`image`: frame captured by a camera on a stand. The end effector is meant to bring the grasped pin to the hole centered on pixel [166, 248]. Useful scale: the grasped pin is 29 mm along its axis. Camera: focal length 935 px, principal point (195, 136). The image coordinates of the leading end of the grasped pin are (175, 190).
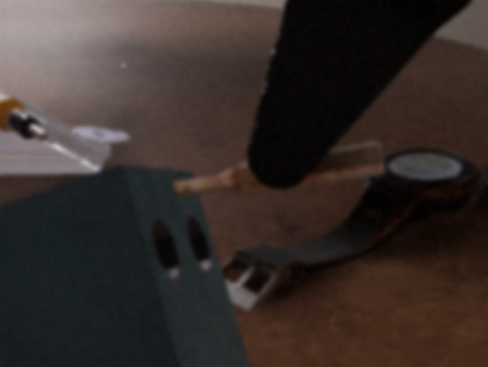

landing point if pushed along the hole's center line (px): (145, 200)

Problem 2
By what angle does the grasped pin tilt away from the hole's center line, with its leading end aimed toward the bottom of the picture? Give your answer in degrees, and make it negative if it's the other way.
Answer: -9

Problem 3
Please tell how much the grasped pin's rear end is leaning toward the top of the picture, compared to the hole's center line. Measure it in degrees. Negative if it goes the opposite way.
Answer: -9

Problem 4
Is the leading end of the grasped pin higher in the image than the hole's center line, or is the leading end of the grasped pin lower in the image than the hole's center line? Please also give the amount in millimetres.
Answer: higher, 7 mm

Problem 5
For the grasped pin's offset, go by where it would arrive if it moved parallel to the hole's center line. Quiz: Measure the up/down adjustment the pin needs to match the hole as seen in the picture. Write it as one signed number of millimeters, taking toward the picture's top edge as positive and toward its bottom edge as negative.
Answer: -7 mm

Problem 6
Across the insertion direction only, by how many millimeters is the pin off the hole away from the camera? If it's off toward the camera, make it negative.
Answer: -2 mm

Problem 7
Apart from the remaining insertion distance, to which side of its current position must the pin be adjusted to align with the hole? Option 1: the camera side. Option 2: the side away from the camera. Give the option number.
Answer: 2
